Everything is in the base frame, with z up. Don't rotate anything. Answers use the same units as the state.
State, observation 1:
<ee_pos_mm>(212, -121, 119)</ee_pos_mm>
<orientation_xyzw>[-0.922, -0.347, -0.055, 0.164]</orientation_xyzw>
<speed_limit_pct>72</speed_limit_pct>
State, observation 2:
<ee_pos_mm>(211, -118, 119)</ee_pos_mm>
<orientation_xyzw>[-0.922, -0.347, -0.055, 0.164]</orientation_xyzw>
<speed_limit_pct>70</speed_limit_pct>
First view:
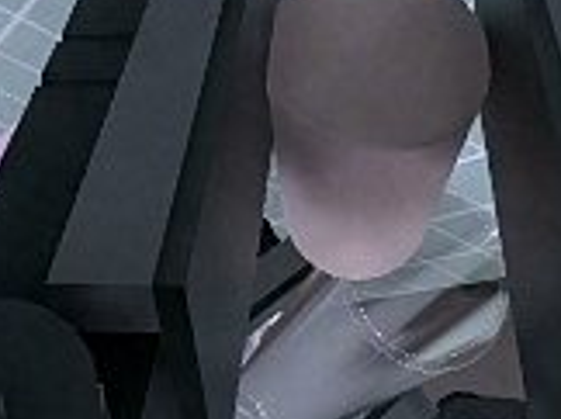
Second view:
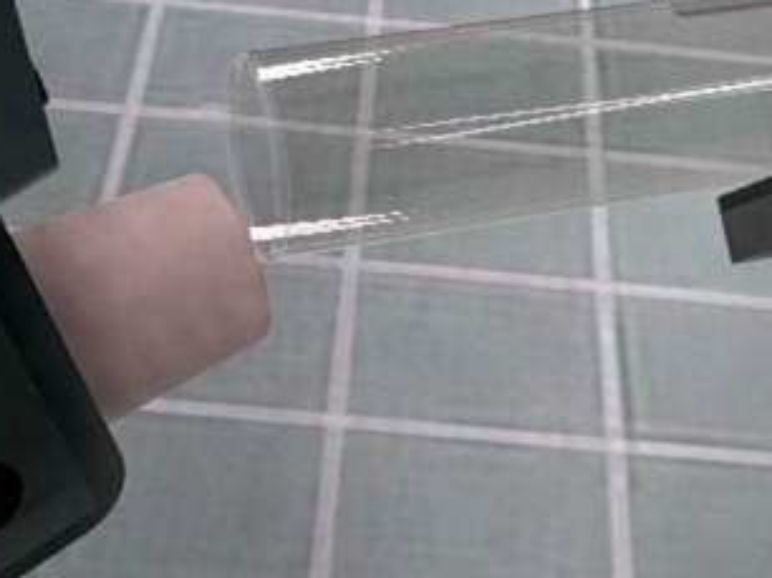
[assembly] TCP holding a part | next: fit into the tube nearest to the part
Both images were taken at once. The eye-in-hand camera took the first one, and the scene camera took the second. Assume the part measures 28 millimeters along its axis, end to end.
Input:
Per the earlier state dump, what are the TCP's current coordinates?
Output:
(211, -118, 119)
